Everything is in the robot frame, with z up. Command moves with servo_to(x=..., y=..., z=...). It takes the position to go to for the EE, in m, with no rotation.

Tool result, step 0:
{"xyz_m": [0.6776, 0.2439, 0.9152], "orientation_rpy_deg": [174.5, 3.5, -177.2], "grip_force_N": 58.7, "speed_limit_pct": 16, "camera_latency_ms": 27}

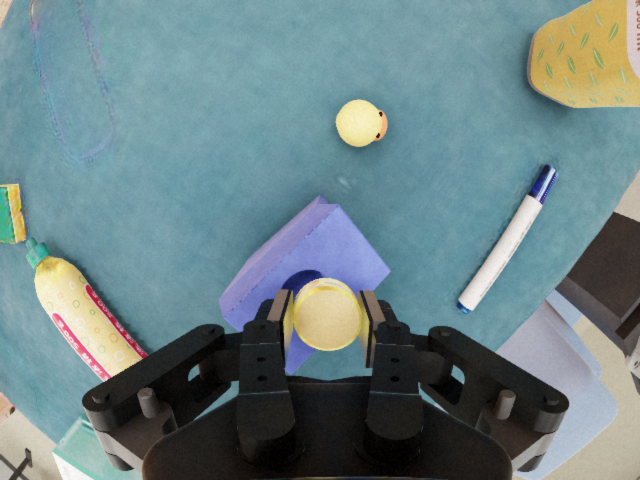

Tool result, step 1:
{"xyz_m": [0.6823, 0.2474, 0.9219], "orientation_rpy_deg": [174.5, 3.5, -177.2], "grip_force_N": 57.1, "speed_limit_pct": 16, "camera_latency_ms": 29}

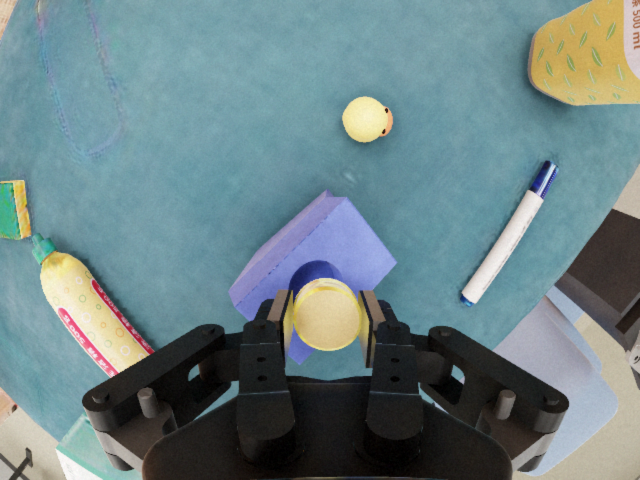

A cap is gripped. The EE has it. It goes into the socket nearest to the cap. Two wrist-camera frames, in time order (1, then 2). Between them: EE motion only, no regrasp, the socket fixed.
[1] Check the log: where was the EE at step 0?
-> [0.6776, 0.2439, 0.9152]

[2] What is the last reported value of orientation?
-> [174.5, 3.5, -177.2]

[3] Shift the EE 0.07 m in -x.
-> servo_to(x=0.6123, y=0.2474, z=0.9219)
